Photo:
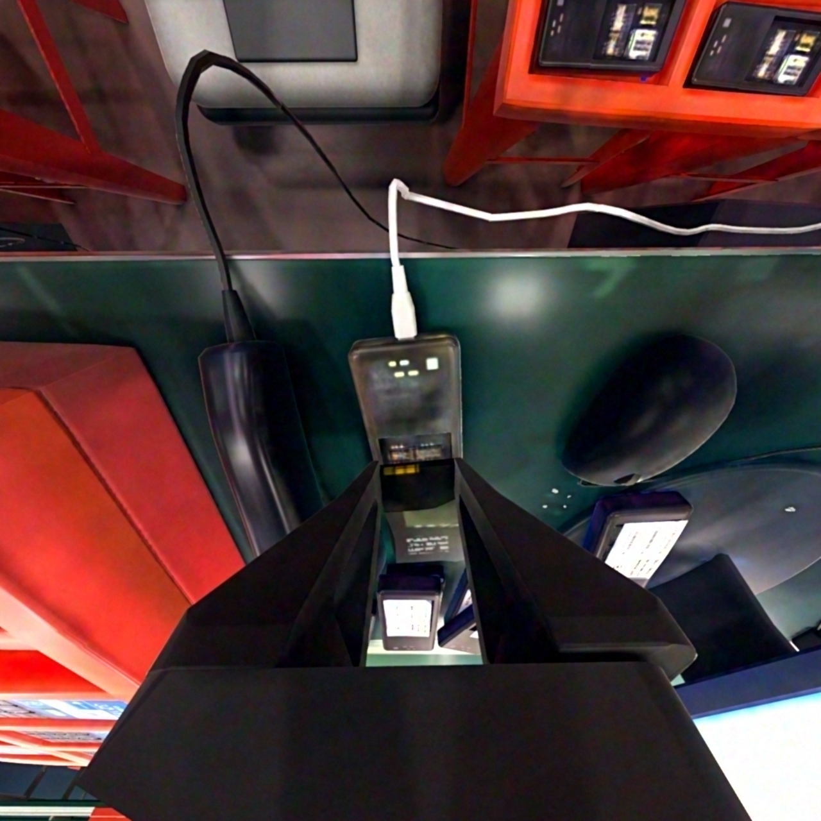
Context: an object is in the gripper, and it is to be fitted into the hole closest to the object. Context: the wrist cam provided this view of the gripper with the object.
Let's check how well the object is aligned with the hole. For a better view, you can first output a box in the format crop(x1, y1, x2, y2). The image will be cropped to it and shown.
crop(280, 370, 500, 590)
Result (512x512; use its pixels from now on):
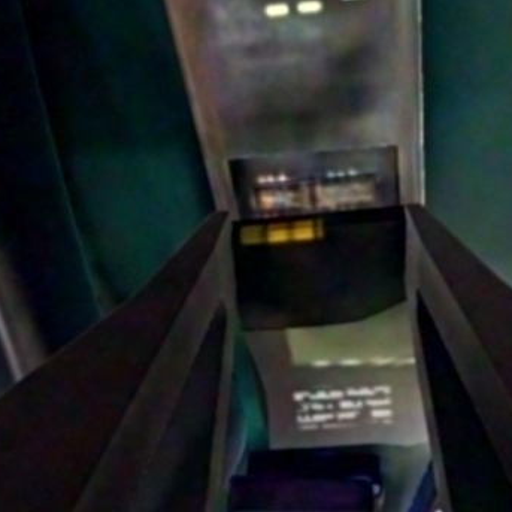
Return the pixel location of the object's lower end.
(330, 316)
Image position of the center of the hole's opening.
(324, 245)
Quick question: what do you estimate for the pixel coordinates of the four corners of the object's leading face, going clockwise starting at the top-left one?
(221, 219), (409, 201), (421, 399), (265, 410)
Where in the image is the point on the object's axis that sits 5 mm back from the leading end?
(330, 336)
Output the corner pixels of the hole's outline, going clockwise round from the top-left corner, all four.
(225, 158), (399, 143), (406, 317), (263, 327)
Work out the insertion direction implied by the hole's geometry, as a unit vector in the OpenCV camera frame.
[0.00, -0.54, 0.84]
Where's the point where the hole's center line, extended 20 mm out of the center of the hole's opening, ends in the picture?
(326, 316)
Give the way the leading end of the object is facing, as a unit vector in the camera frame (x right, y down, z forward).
[0.01, -0.46, 0.89]
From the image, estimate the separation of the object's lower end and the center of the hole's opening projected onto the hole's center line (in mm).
23.9 mm
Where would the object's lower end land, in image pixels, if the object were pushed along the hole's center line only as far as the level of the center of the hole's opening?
(326, 230)
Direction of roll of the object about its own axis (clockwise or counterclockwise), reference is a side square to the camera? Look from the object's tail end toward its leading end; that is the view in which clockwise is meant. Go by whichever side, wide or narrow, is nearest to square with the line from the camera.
counterclockwise
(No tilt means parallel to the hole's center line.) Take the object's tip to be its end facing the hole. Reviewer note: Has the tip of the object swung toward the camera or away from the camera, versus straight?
The tip has swung 5° away from the camera.
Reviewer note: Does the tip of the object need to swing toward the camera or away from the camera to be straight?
The tip needs to swing 5° toward the camera.
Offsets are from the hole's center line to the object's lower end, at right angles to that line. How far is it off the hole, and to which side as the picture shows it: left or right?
0.7 mm to the right
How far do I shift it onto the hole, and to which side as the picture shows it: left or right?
0.7 mm to the left
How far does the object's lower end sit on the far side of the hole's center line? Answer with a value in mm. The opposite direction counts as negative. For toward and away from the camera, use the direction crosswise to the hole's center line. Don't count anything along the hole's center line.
-4.9
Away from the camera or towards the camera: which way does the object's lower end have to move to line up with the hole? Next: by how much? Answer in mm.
away, 4.9 mm
